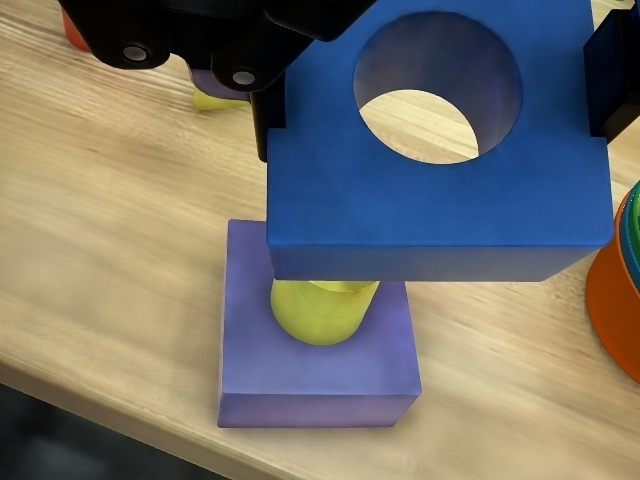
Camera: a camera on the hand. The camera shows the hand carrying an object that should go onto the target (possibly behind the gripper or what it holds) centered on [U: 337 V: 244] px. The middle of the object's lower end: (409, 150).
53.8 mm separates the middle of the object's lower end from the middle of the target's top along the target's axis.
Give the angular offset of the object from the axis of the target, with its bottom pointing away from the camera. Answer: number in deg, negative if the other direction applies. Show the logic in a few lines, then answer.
If it were straight, the object would be seen about 47° from end-on
It's seen about 25° from end-on
Its back end leans 47 - 25 = 22° toward the camera, so its bottom points away from the camera
=> 22

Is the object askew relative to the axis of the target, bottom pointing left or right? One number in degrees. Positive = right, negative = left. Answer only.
1

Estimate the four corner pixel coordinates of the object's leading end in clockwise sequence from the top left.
(278, 30), (530, 34), (554, 282), (273, 281)

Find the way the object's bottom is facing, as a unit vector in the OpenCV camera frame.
[-0.03, 0.25, 0.97]

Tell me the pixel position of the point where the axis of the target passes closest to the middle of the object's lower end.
(376, 138)

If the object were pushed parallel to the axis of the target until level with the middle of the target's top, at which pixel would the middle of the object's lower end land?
(363, 254)
